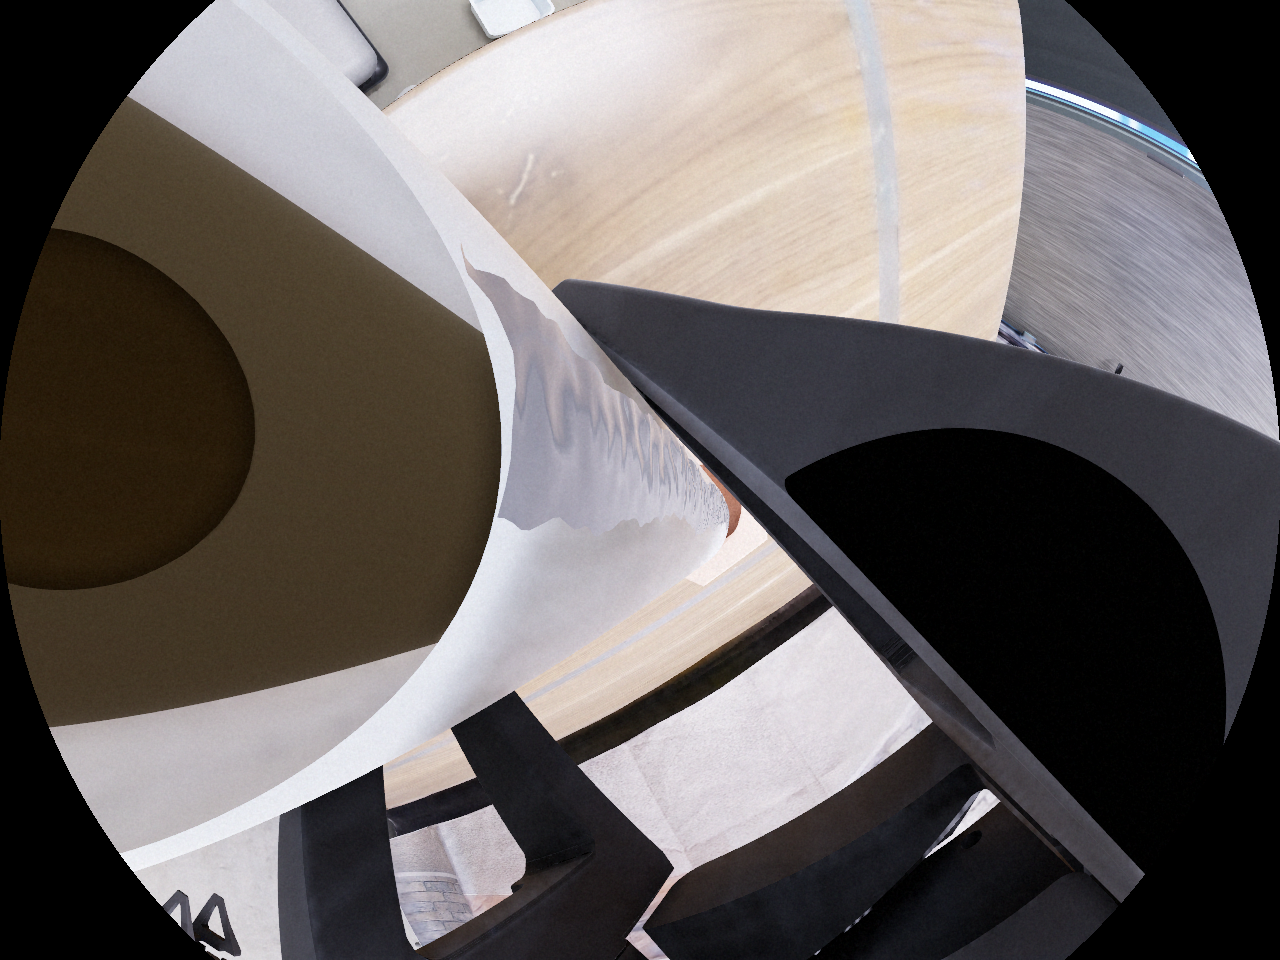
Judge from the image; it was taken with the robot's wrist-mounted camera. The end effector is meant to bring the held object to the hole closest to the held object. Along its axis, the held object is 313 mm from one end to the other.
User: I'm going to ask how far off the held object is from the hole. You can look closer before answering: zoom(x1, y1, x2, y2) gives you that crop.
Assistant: zoom(460, 370, 820, 730)
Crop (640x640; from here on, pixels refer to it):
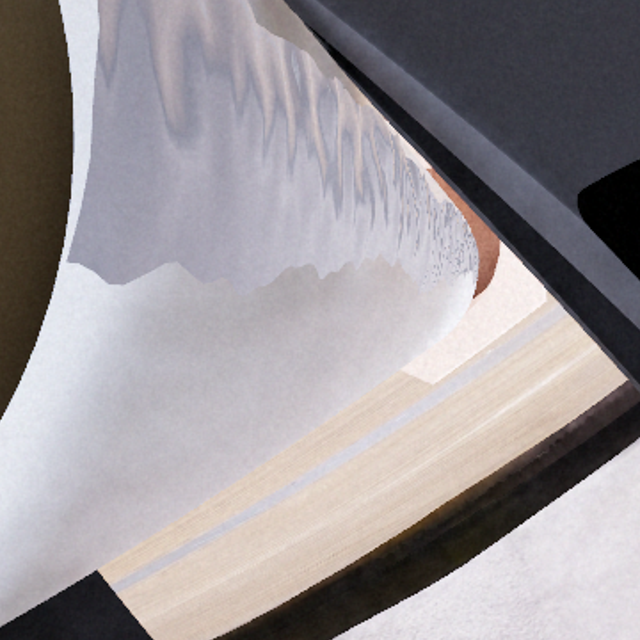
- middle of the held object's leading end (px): x=384, y=267
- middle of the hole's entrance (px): x=414, y=246
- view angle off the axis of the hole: 10°
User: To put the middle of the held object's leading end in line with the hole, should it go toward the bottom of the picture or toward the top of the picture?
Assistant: up
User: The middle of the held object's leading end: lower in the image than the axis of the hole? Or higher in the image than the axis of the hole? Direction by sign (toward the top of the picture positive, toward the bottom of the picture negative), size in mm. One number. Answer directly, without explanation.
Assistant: -3.5
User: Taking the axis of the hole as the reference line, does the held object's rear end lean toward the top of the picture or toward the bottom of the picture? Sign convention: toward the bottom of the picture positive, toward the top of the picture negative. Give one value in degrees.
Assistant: -6
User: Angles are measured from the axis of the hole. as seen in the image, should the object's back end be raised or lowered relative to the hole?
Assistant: it should be lowered.
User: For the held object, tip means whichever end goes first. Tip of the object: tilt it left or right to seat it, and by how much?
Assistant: Right by 2°
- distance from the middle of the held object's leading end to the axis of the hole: 4.5 mm
